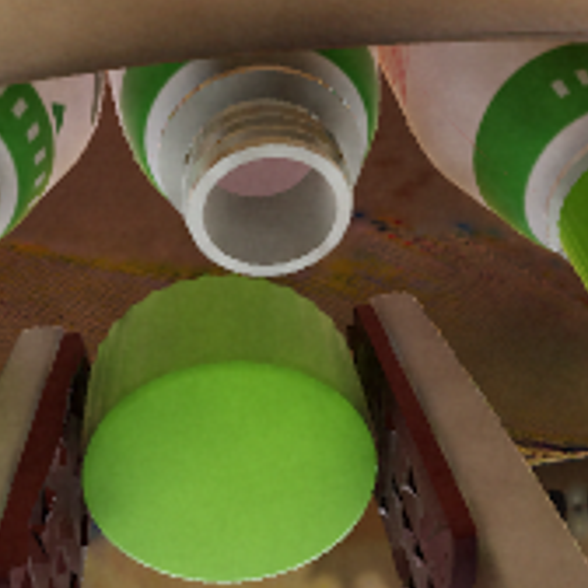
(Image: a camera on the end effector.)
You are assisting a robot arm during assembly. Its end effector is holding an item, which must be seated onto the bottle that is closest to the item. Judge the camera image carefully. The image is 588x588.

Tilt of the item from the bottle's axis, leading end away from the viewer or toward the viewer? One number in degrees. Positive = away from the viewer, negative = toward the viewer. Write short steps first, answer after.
If it were straight, the item would be seen about 51° from end-on
It's seen about 35° from end-on
Its back end leans 51 - 35 = 16° toward the viewer, so its leading end points away from the viewer
=> 16
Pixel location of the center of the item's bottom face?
(223, 395)
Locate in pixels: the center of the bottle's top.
(270, 214)
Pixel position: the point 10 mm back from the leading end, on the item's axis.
(227, 449)
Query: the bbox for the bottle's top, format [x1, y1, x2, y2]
[188, 145, 350, 275]
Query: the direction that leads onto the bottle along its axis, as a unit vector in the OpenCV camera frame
[-0.07, -0.75, 0.66]
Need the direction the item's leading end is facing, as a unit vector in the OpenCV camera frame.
[-0.06, -0.53, 0.84]
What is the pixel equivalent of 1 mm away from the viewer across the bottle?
5.3
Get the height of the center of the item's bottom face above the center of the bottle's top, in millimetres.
33.6
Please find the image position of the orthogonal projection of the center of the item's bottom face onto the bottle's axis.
(299, 386)
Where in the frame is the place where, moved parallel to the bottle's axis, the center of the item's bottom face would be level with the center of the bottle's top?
(210, 221)
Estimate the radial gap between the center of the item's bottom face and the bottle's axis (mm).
9.1
